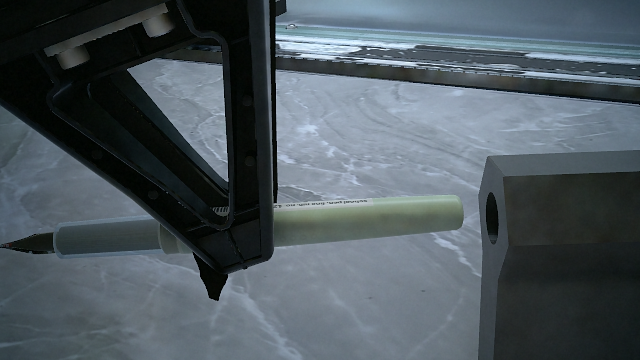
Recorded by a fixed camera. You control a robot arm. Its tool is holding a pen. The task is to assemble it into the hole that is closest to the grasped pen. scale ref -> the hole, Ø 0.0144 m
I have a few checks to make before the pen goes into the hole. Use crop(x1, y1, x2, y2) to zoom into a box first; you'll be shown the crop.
crop(330, 90, 600, 360)
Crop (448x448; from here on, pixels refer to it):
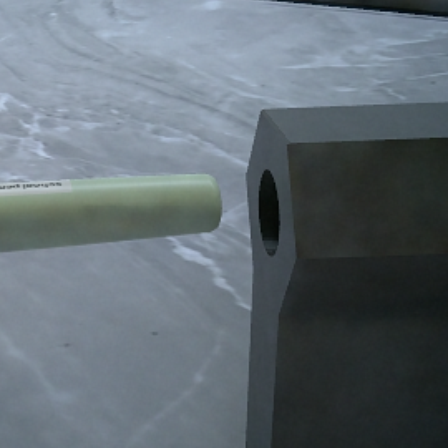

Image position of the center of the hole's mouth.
(268, 212)

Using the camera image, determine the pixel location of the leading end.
(217, 202)

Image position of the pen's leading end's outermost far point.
(211, 202)

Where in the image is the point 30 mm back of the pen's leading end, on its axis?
(36, 215)

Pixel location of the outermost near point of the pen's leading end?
(224, 201)

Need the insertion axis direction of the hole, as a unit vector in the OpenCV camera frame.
[1.00, -0.04, -0.03]

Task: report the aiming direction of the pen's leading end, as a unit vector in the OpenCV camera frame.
[1.00, -0.07, 0.01]

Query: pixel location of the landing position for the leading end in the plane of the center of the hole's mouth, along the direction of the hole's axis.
(267, 200)

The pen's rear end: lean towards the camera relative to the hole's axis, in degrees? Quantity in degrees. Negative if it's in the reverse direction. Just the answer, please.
2

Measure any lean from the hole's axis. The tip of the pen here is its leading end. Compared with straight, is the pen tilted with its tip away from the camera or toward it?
It's tilted with its tip away from the camera.

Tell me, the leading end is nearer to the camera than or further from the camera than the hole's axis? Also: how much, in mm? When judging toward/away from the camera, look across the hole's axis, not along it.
further, 0.6 mm

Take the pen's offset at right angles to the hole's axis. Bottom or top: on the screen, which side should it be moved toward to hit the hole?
bottom

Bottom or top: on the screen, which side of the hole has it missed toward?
top

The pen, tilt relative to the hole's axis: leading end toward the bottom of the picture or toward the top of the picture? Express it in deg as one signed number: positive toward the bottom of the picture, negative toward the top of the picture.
-2
